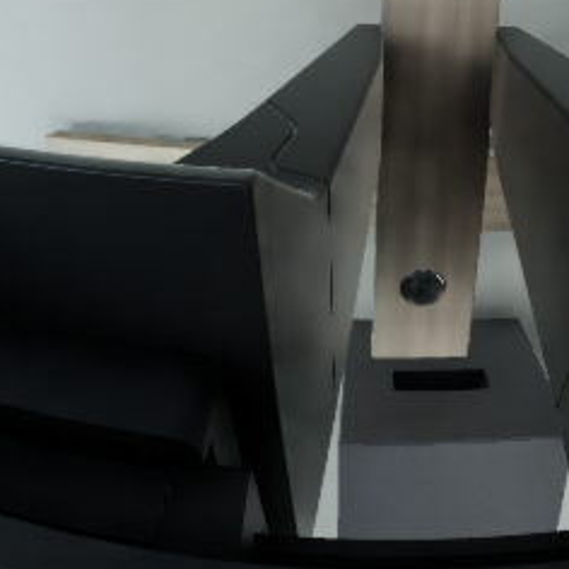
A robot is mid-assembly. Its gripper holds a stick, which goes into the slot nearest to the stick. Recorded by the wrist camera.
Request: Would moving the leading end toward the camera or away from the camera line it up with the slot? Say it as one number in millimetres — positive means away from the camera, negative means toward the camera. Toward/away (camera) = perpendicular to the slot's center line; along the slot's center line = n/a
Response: 8.5
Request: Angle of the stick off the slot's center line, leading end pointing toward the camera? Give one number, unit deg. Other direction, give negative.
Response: -13.1
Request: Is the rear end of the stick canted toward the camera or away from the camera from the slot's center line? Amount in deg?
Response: toward, 13.1 degrees
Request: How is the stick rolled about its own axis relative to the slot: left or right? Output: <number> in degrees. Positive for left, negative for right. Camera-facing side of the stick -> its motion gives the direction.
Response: 0.1
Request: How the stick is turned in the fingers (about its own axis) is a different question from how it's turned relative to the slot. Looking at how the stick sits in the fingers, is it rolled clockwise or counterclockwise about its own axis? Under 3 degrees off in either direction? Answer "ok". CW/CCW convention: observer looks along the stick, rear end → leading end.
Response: ok
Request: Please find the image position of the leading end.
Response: (419, 347)
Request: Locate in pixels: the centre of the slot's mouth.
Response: (440, 380)
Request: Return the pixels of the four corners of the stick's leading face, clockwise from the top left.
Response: (372, 336), (463, 335), (467, 357), (372, 358)
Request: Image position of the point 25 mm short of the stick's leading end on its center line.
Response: (426, 241)
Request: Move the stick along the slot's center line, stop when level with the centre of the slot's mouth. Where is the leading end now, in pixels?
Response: (416, 401)
